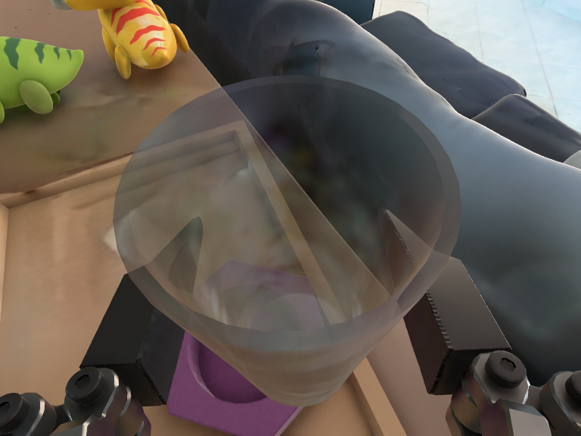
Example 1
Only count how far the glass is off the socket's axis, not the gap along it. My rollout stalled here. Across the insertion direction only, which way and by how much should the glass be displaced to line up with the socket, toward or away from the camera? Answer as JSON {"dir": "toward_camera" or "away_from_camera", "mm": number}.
{"dir": "away_from_camera", "mm": 13}

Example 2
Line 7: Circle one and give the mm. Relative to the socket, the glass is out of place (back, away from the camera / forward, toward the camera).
Forward, toward the camera, 13 mm

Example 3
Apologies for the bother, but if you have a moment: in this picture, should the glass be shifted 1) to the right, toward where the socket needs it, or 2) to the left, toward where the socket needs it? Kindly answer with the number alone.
2
